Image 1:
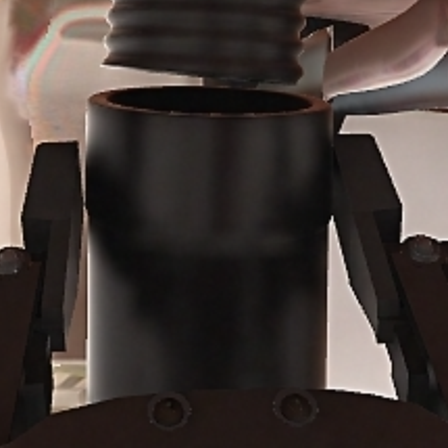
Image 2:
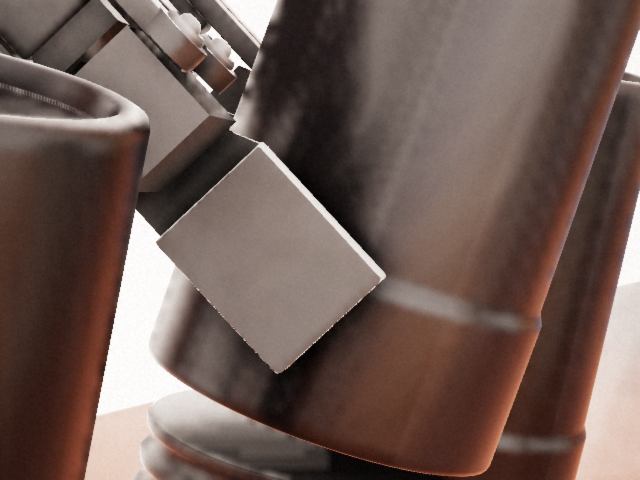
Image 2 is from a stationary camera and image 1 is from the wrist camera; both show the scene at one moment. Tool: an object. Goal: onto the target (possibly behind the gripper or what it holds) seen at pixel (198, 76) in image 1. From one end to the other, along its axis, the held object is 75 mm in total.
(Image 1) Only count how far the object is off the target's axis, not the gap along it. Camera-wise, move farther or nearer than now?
Nearer
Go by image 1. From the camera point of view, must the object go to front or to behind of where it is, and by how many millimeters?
To front, 1.8 mm
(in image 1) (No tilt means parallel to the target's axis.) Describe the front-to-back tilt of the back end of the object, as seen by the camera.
Leaning away from the camera
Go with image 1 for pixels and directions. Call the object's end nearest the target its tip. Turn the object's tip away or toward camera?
away
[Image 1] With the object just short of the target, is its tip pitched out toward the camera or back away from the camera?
Out toward the camera
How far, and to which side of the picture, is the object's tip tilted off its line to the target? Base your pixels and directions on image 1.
3.8° to the left
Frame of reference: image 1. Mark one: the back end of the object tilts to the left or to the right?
right
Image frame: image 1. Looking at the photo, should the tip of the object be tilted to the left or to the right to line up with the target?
To the right.
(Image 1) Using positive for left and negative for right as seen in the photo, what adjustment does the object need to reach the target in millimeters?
+2.0 mm
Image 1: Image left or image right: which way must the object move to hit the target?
Image left
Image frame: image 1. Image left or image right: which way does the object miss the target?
Image right
